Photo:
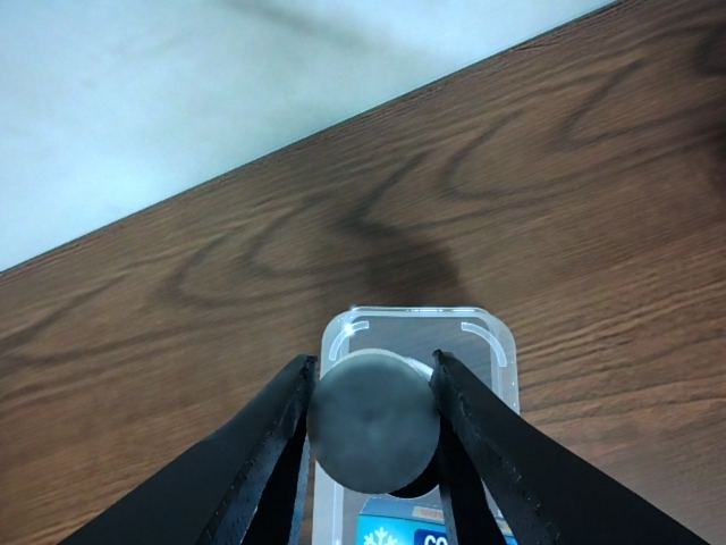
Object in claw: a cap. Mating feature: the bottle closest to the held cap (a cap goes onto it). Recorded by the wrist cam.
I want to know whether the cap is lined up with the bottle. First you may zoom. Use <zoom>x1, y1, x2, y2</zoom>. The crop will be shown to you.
<zoom>270, 240, 560, 530</zoom>
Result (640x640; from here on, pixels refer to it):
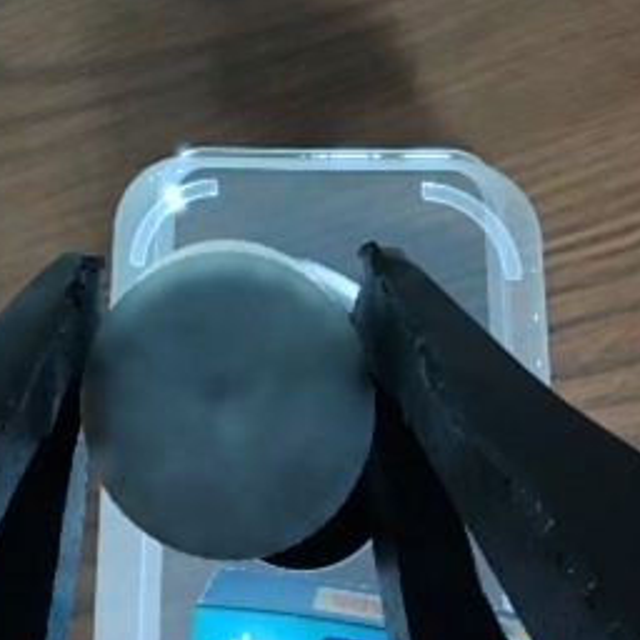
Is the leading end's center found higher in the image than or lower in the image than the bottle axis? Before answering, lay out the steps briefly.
Leading end at (227, 370), bottle at (293, 463)
Gap along the axis ≈ 7.0 mm
Pushed straight on, it lands at (235, 360)
Its miss has a component of 101.0 px toward the top of the picture
Scale that way ≈ 8.49 px/mm
Offset = 101.0 / 8.49 = 11.9 mm
So: higher
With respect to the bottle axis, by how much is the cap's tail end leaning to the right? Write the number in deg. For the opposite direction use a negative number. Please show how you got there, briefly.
Leading end at (227, 370)
10 mm back along its center line: (226, 391)
If it were straight, that would be at (213, 387)
The difference has a component of 13.2 px to the right
At about 9.31 px/mm, that's 13.2 / 9.31 = 1.4 mm
Its tail end leans asin(1.4 / 10) = 8° that way, so its leading end points to the left
So: +8
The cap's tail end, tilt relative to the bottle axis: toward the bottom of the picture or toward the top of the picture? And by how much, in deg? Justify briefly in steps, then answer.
Leading end at (227, 370)
10 mm back along its center line: (226, 391)
If it were straight, that would be at (213, 387)
The difference has a component of 3.4 px toward the bottom of the picture
At about 9.96 px/mm, that's 3.4 / 9.96 = 0.3 mm
Its tail end leans asin(0.3 / 10) = 2° that way, so its leading end points toward the top of the picture
So: 2° down
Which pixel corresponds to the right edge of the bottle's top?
(398, 469)
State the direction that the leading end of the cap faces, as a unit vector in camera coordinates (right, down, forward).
[0.03, 0.15, 0.99]
